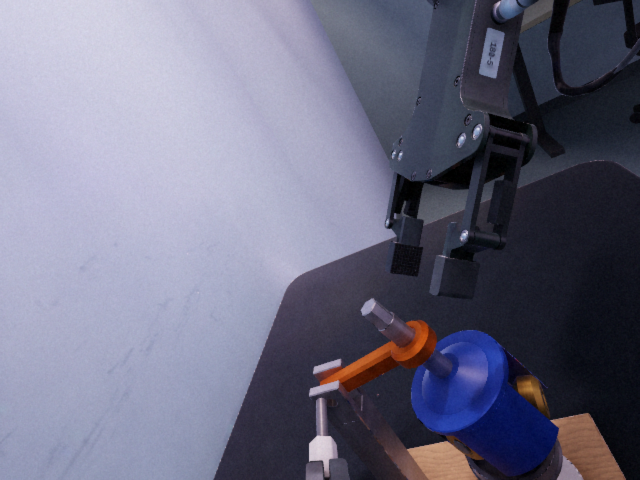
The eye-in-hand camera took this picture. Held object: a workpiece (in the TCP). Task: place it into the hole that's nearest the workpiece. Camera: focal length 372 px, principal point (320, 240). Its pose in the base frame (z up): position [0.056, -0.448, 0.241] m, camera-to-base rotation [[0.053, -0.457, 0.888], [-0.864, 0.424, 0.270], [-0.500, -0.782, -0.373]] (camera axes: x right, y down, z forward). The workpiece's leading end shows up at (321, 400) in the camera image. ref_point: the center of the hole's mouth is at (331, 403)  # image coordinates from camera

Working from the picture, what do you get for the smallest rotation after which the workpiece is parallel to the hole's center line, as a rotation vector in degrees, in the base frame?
[0, -2, -12]

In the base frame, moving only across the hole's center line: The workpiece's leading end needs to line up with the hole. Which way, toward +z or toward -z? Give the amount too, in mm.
6 mm -z

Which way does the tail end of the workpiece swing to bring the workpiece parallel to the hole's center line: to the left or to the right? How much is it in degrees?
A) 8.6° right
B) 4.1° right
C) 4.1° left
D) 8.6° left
D

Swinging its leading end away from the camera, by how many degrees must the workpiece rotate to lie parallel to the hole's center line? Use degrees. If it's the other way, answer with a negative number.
-7.9

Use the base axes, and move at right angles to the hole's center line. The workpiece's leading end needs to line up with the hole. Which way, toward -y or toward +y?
-y

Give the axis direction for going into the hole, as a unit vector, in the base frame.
[1.00, -0.09, 0.00]

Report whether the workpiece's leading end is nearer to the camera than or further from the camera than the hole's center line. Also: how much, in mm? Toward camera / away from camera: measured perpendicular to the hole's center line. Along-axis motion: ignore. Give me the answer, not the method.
3 mm nearer

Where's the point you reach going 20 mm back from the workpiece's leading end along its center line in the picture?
(322, 430)

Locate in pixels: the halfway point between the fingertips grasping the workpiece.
(326, 473)

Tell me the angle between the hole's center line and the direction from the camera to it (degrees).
53.8

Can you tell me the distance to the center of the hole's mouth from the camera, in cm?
23.8 cm

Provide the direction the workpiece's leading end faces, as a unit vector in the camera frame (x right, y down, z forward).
[-0.03, -0.39, 0.92]

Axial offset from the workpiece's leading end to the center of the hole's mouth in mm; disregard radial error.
2 mm

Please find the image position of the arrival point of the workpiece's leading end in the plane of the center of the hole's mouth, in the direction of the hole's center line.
(321, 397)

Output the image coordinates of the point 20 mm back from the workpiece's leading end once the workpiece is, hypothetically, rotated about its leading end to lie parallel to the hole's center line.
(316, 433)
